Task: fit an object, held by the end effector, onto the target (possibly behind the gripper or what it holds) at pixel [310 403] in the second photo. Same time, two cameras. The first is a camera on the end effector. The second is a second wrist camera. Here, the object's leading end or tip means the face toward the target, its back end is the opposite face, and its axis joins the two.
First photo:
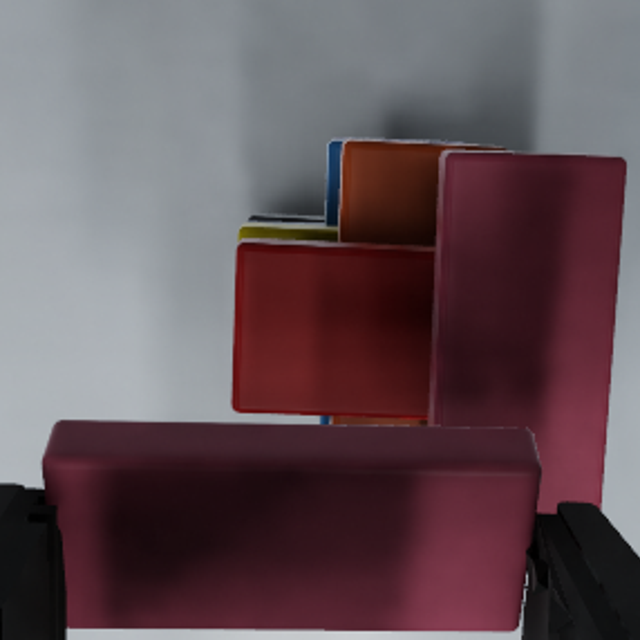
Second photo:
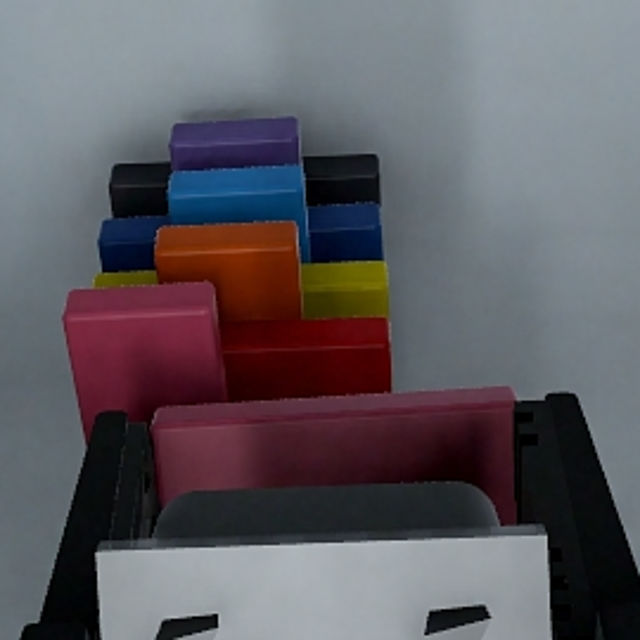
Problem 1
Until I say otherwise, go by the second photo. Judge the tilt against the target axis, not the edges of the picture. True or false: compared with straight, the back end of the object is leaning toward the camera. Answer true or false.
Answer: true
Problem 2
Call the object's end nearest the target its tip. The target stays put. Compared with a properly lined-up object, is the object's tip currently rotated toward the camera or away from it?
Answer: The tip is rotated 19.5° away from the camera.
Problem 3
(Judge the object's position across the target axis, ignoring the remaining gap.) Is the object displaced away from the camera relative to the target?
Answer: No
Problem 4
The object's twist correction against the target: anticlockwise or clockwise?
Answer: The twist correction is clockwise.
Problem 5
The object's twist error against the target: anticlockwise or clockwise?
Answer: The twist error is anticlockwise.
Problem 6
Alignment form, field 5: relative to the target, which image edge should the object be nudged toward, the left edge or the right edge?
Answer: Left edge
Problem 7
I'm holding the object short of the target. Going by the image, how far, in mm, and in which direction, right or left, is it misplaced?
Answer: 3.6 mm, right
